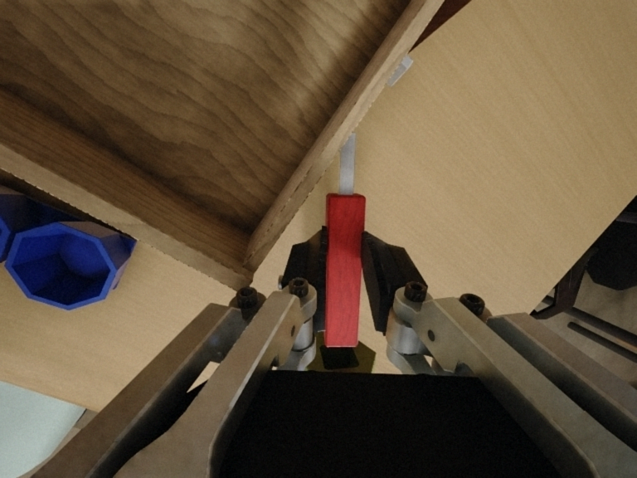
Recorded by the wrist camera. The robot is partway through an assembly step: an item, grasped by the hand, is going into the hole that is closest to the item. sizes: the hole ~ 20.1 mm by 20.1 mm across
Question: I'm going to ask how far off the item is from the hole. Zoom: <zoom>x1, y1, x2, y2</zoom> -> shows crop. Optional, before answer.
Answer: <zoom>240, 210, 450, 420</zoom>
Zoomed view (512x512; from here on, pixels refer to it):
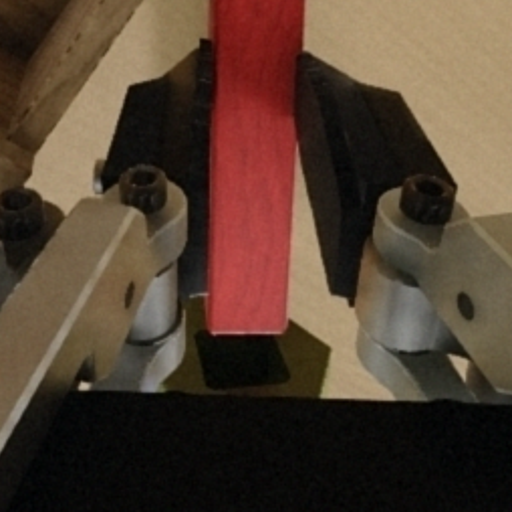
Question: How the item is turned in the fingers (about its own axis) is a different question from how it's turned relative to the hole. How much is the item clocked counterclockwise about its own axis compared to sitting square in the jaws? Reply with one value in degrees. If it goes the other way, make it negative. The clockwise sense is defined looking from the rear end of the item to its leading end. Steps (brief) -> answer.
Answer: Across its leading end, its midline runs from (205, 313) to (280, 311)
Square in the fingers, that would run from (205, 311) to (280, 313)
So it's rolled about 5° counterclockwise
Answer: 5
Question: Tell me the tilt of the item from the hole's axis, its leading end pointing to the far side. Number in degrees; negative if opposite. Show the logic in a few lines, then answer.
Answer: If it were straight, the item would be seen about 53° from end-on
It's seen about 54° from end-on
Its rear end leans 54 - 53 = 1° to the far side, so its leading end points to the near side
Answer: -1
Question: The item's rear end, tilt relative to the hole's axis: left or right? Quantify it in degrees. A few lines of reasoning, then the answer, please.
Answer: Leading end at (242, 312)
50 mm back along its center line: (250, 111)
If it were straight, that would be at (253, 112)
The difference has a component of 2.8 px left
At about 4.64 px/mm, that's 2.8 / 4.64 = 0.6 mm
Its rear end leans asin(0.6 / 50) = 1° that way, so its leading end points right
Answer: Left, 1 degree
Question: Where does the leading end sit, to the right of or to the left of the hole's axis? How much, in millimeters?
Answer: Right, 0.1 mm
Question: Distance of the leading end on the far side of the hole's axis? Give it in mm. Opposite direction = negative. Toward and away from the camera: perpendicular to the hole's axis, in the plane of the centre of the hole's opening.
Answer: -0.1
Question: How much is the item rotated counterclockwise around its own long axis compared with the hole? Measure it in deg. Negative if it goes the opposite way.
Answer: -6
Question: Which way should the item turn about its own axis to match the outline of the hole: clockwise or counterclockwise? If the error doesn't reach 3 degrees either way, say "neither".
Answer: Counterclockwise
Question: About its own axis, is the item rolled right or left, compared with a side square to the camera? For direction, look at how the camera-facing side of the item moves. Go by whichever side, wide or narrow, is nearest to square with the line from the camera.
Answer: Right
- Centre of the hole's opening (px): (240, 355)
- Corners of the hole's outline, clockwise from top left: (193, 330), (269, 324), (293, 382), (207, 391)
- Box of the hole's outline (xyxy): [193, 324, 293, 391]
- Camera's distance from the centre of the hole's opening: 16.3 cm
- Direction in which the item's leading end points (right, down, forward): [-0.01, 0.97, 0.25]
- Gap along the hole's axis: 12.1 mm
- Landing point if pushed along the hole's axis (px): (240, 355)
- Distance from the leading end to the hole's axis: 0.1 mm
